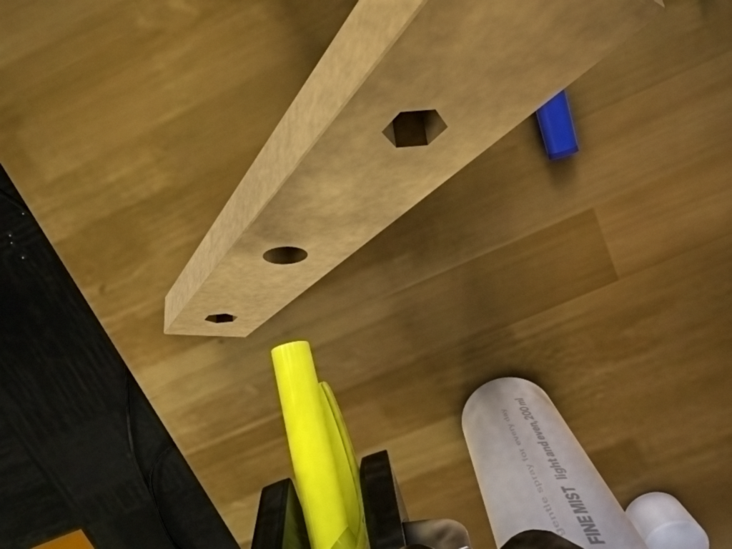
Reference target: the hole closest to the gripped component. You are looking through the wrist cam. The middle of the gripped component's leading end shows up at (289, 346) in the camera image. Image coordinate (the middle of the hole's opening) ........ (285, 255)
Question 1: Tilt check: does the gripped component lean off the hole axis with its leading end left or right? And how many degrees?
9° left

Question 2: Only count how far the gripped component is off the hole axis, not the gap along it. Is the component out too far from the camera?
No

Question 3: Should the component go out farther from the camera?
Yes
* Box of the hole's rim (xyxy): [262, 246, 307, 264]
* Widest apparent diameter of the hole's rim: 45 px
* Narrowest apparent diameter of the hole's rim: 17 px
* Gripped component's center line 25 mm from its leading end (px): (309, 436)
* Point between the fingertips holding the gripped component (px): (332, 501)
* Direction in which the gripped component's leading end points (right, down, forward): [-0.26, -0.91, 0.31]
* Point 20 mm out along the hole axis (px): (288, 316)

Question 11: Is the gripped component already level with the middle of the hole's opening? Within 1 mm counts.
No
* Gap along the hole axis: 31.0 mm
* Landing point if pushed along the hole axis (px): (284, 245)
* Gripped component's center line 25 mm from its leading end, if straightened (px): (294, 439)
